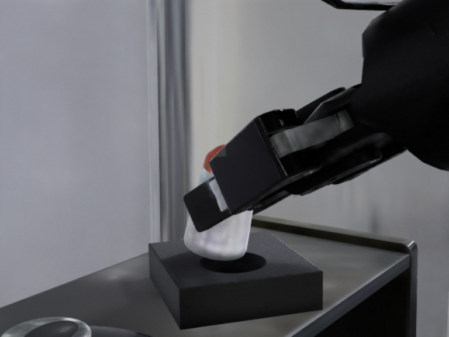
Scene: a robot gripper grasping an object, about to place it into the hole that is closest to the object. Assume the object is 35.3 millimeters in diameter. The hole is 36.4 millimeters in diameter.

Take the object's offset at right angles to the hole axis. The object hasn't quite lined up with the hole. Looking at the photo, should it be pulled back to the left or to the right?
It should be pulled back to the right.
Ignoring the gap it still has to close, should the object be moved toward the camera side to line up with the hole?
Yes
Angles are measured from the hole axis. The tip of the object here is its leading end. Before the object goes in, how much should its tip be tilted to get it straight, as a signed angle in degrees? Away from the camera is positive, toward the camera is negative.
-9°
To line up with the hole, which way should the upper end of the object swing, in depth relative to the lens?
Away from the lens
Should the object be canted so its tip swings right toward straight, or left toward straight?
Right
